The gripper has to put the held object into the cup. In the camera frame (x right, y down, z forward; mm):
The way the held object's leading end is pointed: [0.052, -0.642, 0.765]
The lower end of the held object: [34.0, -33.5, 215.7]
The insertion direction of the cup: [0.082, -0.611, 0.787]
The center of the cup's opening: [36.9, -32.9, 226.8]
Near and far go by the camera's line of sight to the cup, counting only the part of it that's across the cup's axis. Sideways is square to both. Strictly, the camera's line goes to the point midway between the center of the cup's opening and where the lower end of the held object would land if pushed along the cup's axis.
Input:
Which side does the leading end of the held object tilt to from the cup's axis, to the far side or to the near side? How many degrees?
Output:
2° to the near side
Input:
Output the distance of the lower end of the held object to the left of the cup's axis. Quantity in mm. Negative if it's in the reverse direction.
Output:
1
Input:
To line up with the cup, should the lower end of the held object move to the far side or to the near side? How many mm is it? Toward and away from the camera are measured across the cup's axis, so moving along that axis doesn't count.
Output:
7 mm to the far side
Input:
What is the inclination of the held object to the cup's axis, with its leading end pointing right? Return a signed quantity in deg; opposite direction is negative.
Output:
-1
